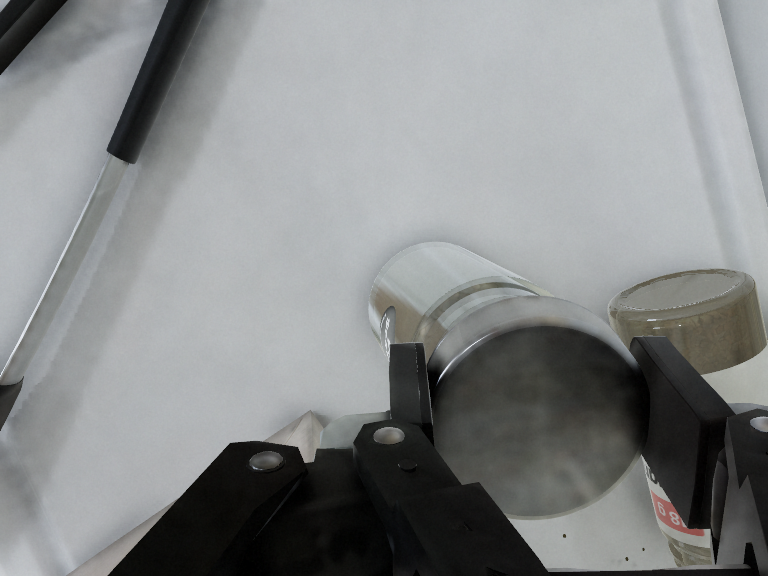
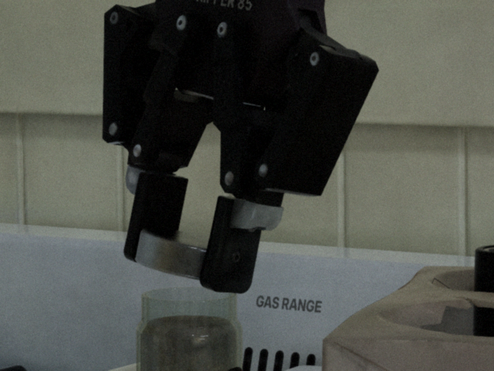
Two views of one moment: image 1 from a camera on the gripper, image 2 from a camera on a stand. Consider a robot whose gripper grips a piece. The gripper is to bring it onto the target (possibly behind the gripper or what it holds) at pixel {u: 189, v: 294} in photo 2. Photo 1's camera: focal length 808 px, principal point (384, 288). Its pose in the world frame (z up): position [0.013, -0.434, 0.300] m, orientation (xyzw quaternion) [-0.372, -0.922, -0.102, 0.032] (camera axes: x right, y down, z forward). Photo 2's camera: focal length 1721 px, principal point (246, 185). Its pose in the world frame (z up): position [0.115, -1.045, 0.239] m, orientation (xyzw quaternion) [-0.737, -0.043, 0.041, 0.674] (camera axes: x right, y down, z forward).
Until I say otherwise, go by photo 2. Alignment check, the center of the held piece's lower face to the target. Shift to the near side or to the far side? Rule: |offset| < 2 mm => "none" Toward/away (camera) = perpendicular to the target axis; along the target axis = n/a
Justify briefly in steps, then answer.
Photo 2: leading end at (188, 270), target at (189, 294)
Photo 1: leading end at (526, 395), target at (512, 382)
Let g be the gap along the axis, d the offset away from photo 2's camera, and s the offset to the right in photo 2
s ≈ -0.1 mm
In photo 2 it looks 9.4 mm out along the axis: 0.99 g + 0.15 d = 9.4
In photo 1 it looks 4.0 mm out along the axis: 0.4 g + 0.91 d + 0.1 s = 4.0
Solving: g = 9.5 mm, d = 0.2 mm
Answer: none
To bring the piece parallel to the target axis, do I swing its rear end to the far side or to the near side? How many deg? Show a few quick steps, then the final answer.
If it were straight, the piece would be seen about 82° from end-on
It's seen about 82° from end-on
Its rear end leans 82 - 82 = 0°
Answer: 0°
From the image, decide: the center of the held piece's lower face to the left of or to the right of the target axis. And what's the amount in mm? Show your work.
Leading end at (188, 270), target at (189, 294)
Gap along the axis ≈ 9.4 mm
Pushed straight on, it lands at (189, 293)
Its miss has a component of 0.2 px left
Scale that way ≈ 2.47 px/mm
Offset = 0.2 / 2.47 = 0.1 mm
Answer: Left, 0.1 mm
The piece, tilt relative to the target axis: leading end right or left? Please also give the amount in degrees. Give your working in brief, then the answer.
Leading end at (188, 270)
10 mm back along its center line: (193, 246)
If it were straight, that would be at (188, 246)
The difference has a component of 4.9 px right
At about 2.47 px/mm, that's 4.9 / 2.47 = 2.0 mm
Its rear end leans asin(2.0 / 10) = 12° that way, so its leading end points left
Answer: Left, 12°
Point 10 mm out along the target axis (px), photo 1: (526, 395)
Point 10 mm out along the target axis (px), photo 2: (189, 269)
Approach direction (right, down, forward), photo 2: [0.00, 1.00, 0.09]
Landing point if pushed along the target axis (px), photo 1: (513, 382)
